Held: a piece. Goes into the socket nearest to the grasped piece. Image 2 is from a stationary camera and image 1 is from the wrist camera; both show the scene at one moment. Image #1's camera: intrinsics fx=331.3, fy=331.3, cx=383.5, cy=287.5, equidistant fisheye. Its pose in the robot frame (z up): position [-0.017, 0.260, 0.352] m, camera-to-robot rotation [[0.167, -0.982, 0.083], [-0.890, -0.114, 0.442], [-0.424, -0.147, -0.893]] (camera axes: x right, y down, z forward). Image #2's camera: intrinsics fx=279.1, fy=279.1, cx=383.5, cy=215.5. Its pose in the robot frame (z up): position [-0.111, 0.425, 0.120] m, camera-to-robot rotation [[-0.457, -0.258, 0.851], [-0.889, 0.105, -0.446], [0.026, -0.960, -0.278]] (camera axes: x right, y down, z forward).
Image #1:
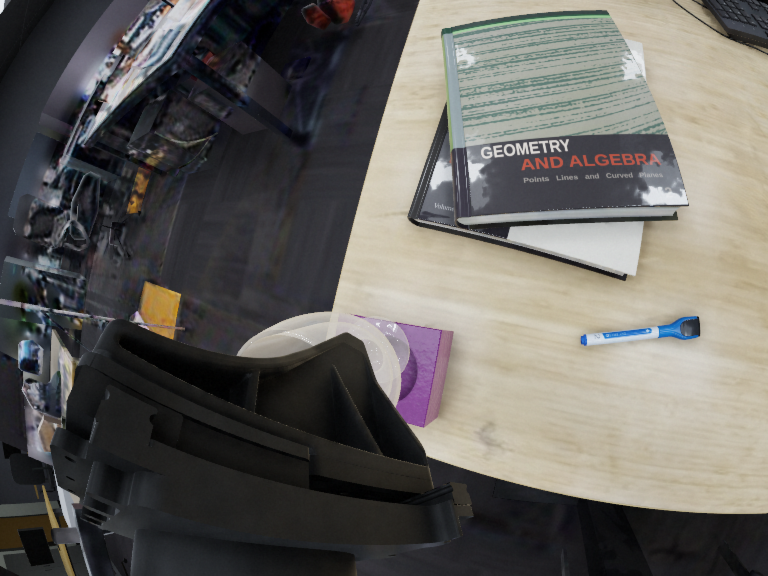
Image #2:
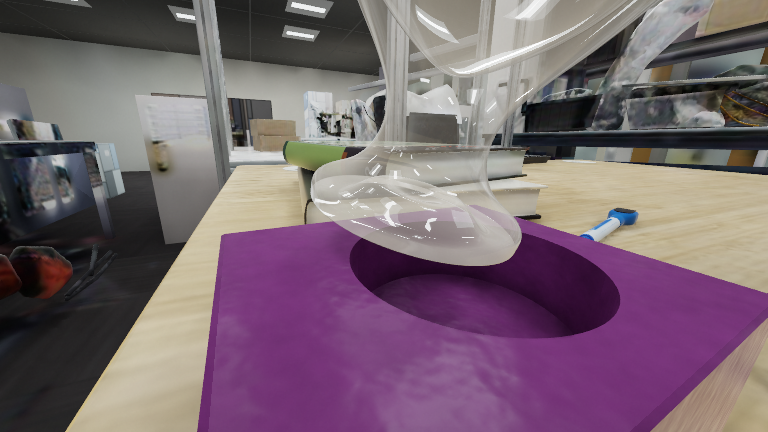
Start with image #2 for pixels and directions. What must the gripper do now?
Swing the piece's rear end 14 deg left and 2 deg away from the camera, pivoting on its leading end. Move the piece 15.8 mm right and 8.8 mm toward the camera. Then push it straight in.
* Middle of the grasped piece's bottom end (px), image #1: [376, 349]
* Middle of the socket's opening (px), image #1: [384, 369]
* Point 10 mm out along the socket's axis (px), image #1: [379, 370]
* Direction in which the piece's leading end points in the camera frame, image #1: [0.30, -0.05, 0.95]
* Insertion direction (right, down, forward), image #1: [0.42, 0.15, 0.89]
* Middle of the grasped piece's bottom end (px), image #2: [412, 209]
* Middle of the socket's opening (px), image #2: [468, 255]
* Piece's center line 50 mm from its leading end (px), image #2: [475, 5]
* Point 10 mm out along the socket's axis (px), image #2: [473, 218]
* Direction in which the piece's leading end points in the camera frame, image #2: [-0.25, 0.90, 0.35]
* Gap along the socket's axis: 8.7 mm
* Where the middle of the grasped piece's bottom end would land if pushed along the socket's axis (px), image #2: [410, 237]
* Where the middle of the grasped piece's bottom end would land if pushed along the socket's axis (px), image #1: [381, 349]
